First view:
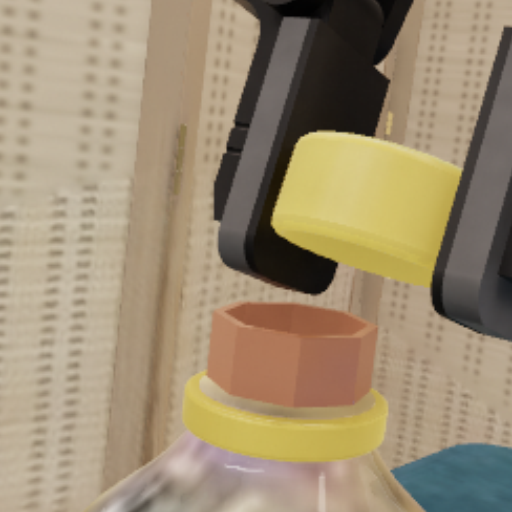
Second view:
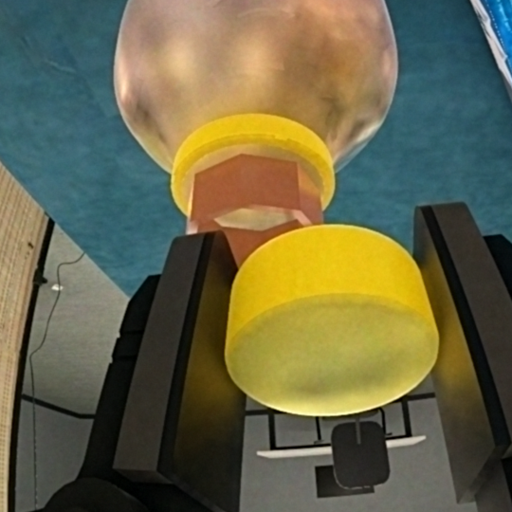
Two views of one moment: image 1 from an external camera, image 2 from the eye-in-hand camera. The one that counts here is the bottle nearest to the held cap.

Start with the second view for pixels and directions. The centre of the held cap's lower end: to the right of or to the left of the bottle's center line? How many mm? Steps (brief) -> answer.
Leading end at (327, 295), bottle at (252, 245)
Gap along the axis ≈ 10.6 mm
Pushed straight on, it lands at (321, 237)
Its miss has a component of 69.0 px to the right
Scale that way ≈ 6.0 px/mm
Offset = 69.0 / 6.0 = 11.5 mm
Final answer: Right, 11.5 mm
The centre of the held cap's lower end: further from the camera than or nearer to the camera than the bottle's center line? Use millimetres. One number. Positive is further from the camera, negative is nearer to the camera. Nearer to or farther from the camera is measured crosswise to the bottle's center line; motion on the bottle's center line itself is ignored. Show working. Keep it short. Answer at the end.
The second view: leading end at (327, 295), bottle at (252, 245)
The first view: leading end at (369, 261), bottle at (296, 318)
Let g be the gap along the axis, d the offset away from the second view's camera, and s the offset to the right in the second view
s ≈ 11.5 mm
In the second view it looks 7.8 mm out along the axis: 0.85 g + 0.52 d - 0.05 s = 7.8
In the first view it looks 8.9 mm out along the axis: 0.98 g - 0.15 d - 0.15 s = 8.9
Solving: g = 10.6 mm, d = -1.3 mm
Final answer: -1.3
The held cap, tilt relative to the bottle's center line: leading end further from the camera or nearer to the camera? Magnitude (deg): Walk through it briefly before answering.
If it were straight, the held cap would be seen about 66° from end-on
It's seen about 48° from end-on
Its rear end leans 66 - 48 = 18° nearer to the camera, so its leading end points further from the camera
Final answer: Further, 18°
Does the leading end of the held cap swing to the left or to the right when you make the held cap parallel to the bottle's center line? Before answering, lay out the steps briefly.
Leading end at (327, 295)
10 mm back along its center line: (332, 348)
If it were straight, that would be at (333, 357)
The difference has a component of 2.4 px to the left
At about 6.98 px/mm, that's 2.4 / 6.98 = 0.3 mm
Its rear end leans asin(0.3 / 10) = 2° that way, so its leading end points to the right
Final answer: Left
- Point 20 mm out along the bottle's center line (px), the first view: (312, 182)
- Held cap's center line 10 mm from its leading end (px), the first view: (391, 193)
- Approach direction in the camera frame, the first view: [-0.12, 0.99, 0.11]
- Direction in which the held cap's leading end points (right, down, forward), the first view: [-0.30, 0.94, -0.15]
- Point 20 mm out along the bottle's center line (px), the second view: (255, 360)
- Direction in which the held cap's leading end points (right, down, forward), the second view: [-0.05, -0.72, 0.69]
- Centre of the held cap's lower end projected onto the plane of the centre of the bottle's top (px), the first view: (360, 336)
